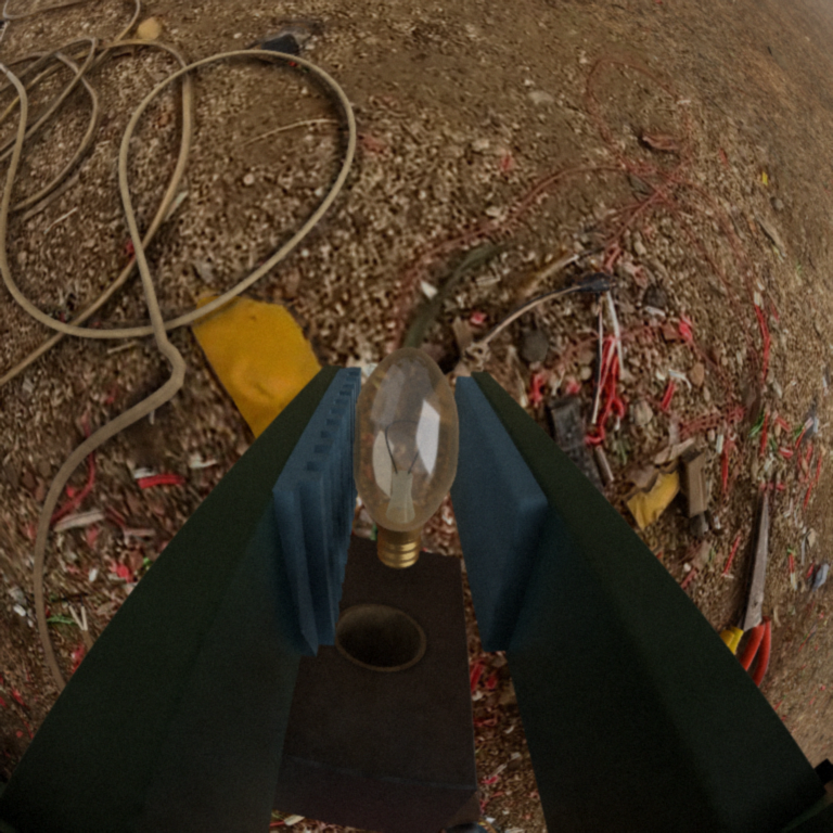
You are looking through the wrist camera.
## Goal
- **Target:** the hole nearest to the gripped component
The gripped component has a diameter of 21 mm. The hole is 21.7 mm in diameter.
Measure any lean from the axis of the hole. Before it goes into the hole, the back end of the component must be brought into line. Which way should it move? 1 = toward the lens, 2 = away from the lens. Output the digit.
2
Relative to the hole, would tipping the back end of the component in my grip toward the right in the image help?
Yes
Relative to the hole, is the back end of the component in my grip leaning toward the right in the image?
No
